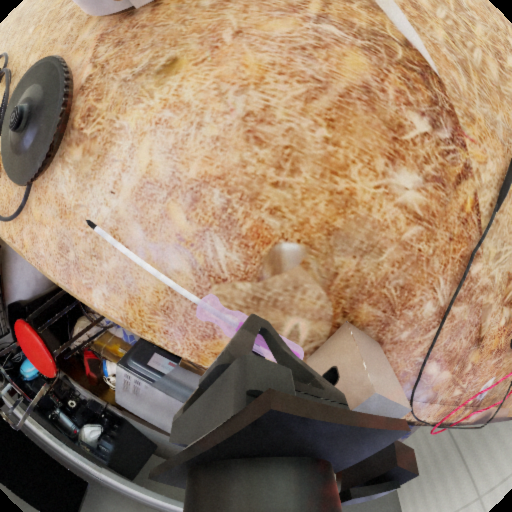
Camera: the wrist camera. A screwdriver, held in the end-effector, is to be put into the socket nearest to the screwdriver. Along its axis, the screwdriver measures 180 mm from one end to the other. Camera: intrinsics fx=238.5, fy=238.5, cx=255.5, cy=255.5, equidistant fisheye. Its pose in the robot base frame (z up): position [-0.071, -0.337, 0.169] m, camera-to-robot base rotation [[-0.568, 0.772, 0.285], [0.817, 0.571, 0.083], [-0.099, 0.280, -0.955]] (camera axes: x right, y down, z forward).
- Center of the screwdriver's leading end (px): (298, 359)
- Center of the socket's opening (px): (329, 379)
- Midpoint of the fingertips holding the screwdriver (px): (253, 328)
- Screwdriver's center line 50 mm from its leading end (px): (238, 326)
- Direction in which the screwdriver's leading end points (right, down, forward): [0.83, 0.55, 0.11]
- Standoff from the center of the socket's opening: 28.1 mm
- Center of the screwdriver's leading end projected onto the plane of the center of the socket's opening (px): (326, 375)
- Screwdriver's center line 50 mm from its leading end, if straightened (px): (240, 324)
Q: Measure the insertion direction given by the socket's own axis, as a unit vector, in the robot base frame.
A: [0.00, 1.00, 0.00]
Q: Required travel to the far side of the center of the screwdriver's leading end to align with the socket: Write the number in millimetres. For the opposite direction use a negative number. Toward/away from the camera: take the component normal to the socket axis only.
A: -5.9
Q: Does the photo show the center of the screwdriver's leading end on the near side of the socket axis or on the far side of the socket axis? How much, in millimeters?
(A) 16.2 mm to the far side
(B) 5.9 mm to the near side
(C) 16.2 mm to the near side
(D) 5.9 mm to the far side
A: D
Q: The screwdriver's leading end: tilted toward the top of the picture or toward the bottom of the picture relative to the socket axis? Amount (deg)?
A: Up, 1.9°
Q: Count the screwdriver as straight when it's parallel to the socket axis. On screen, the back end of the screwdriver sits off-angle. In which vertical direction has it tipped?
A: Down
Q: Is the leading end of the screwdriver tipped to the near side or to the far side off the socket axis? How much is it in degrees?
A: Far side, 1.2°
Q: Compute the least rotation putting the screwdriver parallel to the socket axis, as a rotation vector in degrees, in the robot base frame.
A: [2, 0, -1]
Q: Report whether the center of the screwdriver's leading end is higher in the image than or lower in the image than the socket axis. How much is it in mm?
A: Higher, 1.9 mm
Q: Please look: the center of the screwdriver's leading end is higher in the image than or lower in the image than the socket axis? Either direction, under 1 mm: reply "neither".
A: Higher
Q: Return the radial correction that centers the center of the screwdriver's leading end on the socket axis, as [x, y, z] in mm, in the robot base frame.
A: [-1.6, 0.0, 6.0]
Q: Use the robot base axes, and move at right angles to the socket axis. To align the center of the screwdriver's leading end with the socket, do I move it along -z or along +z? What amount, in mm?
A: +z, 6.0 mm
